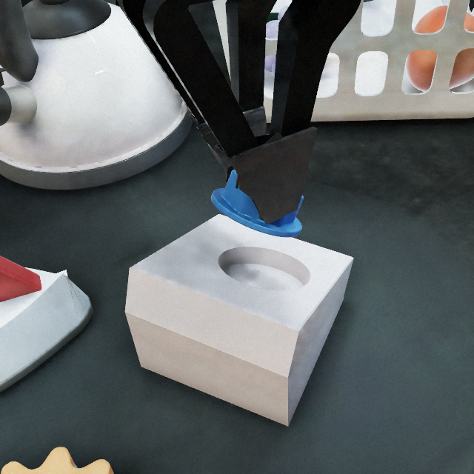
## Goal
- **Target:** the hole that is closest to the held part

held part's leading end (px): [255, 214]
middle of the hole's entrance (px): [264, 267]
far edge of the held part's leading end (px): [258, 201]
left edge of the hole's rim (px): [218, 258]
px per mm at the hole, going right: 2.7
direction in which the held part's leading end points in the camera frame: [-0.36, 0.87, 0.33]
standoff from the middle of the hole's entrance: 21 mm
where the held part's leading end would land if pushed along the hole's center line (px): [245, 268]

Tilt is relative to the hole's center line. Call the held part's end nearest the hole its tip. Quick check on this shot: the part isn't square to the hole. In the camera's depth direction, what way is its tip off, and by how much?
Toward the camera, 3.4°

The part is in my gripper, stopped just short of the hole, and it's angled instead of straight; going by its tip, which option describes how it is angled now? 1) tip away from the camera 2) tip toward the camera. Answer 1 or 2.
2

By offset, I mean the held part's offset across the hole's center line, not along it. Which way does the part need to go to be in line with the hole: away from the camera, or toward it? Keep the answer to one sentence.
It needs to go away from the camera.

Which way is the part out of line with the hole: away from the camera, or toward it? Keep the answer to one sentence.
It is out of line toward the camera.

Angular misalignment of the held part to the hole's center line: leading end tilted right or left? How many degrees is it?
left, 11.3°

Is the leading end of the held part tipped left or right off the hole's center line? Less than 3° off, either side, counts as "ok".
left
